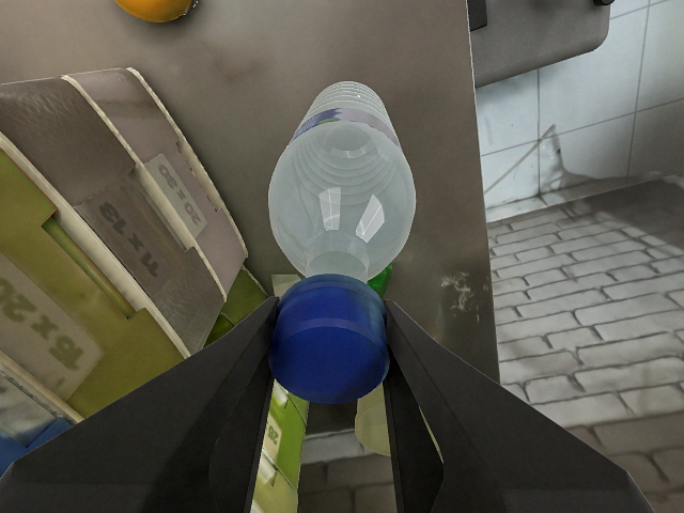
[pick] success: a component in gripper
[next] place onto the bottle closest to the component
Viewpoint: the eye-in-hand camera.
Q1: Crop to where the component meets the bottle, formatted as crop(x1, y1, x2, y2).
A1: crop(200, 150, 470, 420)
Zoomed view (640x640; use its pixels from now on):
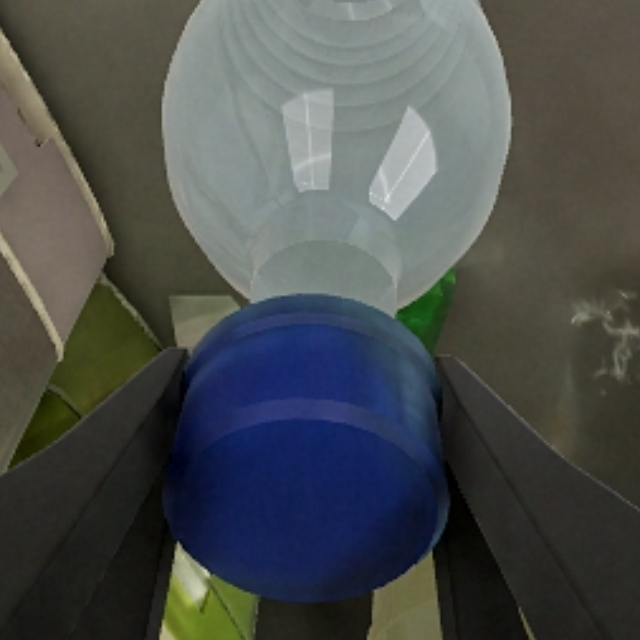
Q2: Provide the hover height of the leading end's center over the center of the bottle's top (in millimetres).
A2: 33.2
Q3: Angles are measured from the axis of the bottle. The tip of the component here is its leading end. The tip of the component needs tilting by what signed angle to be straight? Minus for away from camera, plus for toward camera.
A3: +2°
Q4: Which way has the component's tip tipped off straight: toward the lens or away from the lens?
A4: Away from the lens, by 2°.
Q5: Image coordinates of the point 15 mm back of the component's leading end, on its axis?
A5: (307, 485)
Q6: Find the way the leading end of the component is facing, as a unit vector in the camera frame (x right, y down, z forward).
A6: [0.01, -0.51, 0.86]
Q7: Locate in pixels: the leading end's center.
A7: (311, 402)
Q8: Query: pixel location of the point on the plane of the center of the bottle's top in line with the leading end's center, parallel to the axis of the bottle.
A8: (321, 266)
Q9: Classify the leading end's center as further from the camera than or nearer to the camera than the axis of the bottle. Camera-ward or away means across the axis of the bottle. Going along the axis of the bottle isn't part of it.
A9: nearer
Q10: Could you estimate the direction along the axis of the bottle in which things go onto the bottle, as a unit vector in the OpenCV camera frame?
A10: [0.03, -0.54, 0.84]
